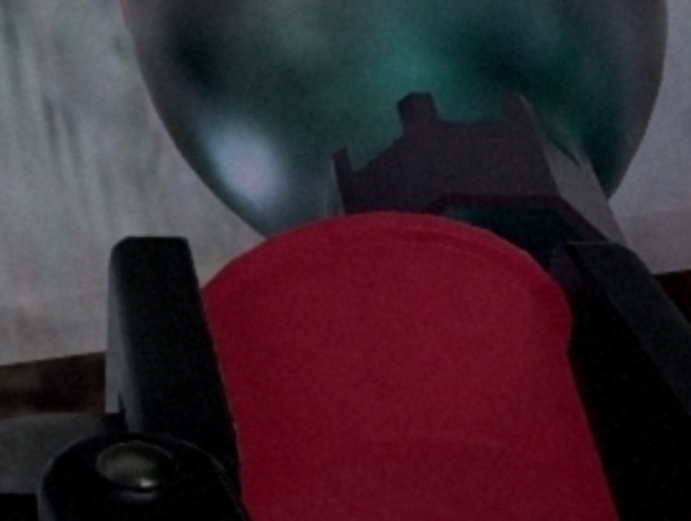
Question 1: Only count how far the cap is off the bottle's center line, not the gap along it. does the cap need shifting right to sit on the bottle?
yes
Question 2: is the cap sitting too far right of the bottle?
no
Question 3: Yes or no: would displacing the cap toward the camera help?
No
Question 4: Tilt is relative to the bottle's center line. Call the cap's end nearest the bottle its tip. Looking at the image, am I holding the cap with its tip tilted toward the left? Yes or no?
No
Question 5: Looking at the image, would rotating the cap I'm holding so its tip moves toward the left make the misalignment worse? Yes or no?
No
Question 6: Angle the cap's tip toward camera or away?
away
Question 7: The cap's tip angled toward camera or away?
toward
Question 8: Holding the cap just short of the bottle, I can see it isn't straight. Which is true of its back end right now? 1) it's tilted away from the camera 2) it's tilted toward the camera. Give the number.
1
